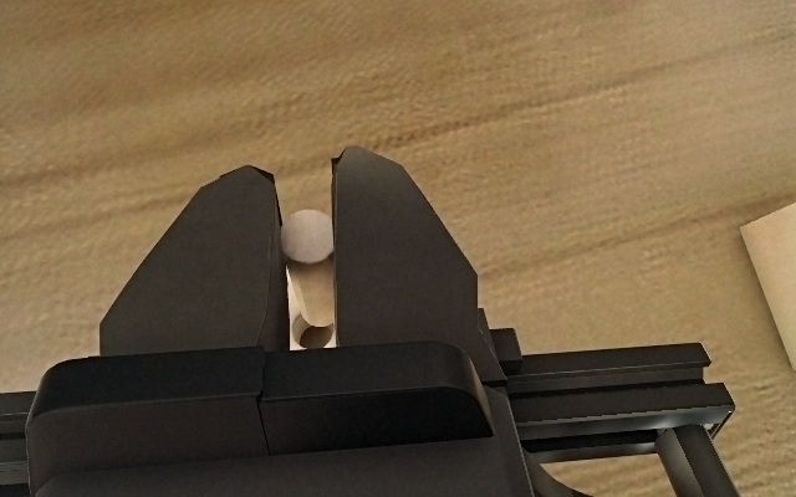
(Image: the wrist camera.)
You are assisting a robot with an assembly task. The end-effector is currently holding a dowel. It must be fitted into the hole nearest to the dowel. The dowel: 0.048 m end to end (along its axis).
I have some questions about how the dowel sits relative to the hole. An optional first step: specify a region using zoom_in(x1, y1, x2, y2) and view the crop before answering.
zoom_in(240, 240, 380, 380)
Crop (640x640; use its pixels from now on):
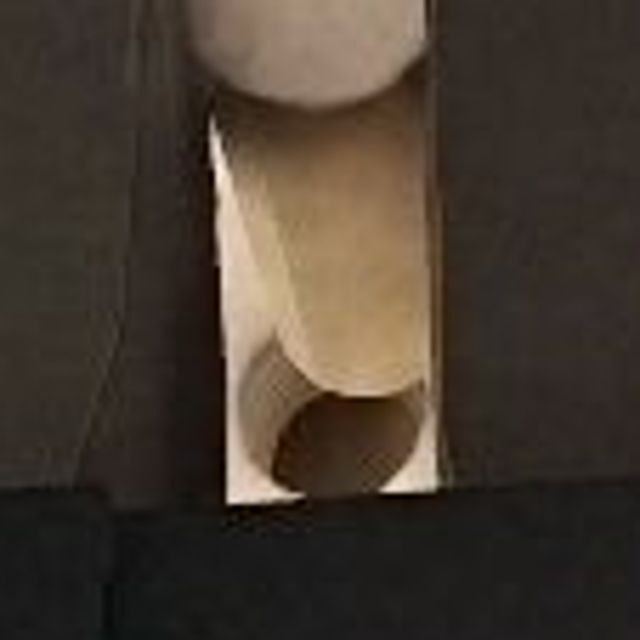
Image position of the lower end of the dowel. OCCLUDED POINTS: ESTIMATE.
(368, 308)
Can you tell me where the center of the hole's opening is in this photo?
(331, 408)
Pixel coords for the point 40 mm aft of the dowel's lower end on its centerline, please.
(322, 51)
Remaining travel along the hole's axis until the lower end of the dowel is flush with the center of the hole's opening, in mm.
Can't tell exactly from nearly end-on: roughly 0 to 9 mm. A side view would settle it.
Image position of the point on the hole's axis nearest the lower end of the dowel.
(326, 390)
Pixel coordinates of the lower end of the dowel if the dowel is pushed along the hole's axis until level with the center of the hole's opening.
(372, 328)
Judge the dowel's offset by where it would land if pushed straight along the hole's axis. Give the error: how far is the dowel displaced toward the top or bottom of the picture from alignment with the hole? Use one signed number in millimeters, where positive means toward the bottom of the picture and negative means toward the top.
-4.2 mm
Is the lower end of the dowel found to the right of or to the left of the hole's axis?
Right
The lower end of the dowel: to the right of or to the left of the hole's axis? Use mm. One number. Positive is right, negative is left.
1.9
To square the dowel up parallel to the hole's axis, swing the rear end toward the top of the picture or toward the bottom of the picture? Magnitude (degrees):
Down, 1 deg
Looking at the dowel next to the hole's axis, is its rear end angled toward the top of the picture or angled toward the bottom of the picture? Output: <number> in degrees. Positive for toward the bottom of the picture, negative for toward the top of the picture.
-1
